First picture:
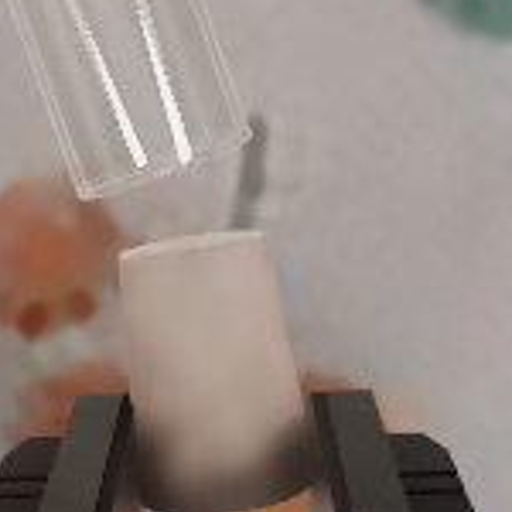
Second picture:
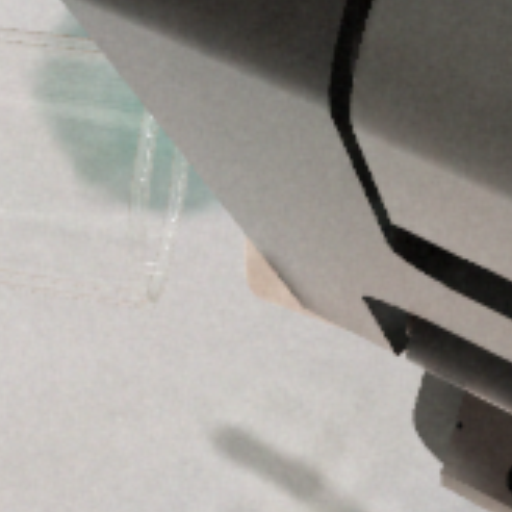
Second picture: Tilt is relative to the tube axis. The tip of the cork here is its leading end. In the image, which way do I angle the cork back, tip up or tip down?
Tip down

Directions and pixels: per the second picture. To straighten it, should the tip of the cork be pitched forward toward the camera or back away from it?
The tip should be pitched forward toward the camera.

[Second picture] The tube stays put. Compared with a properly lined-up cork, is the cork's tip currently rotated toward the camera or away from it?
The tip is rotated 9° away from the camera.

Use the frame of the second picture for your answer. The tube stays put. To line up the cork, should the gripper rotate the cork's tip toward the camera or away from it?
Rotate the tip 9° toward the camera.
